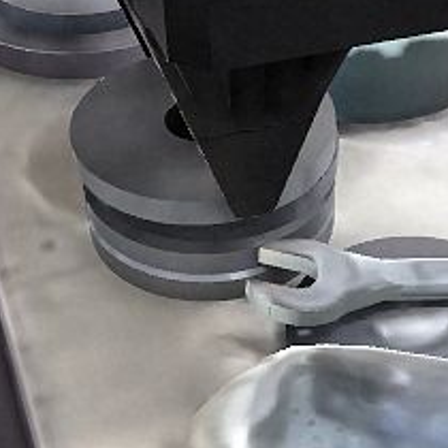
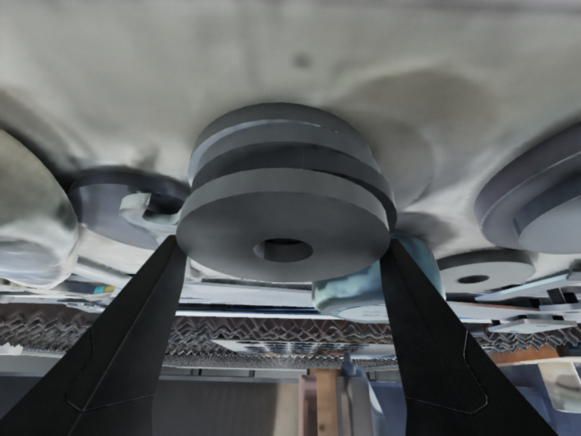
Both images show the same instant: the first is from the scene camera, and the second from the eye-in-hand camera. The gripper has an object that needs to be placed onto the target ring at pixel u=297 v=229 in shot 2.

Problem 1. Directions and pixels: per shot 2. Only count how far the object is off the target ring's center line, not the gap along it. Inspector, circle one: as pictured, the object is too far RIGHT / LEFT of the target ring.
Left

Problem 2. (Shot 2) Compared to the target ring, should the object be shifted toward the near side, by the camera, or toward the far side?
Toward the far side, 3.5 mm.

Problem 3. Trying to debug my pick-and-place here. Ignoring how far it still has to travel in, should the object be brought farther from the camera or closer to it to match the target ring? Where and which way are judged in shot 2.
Farther
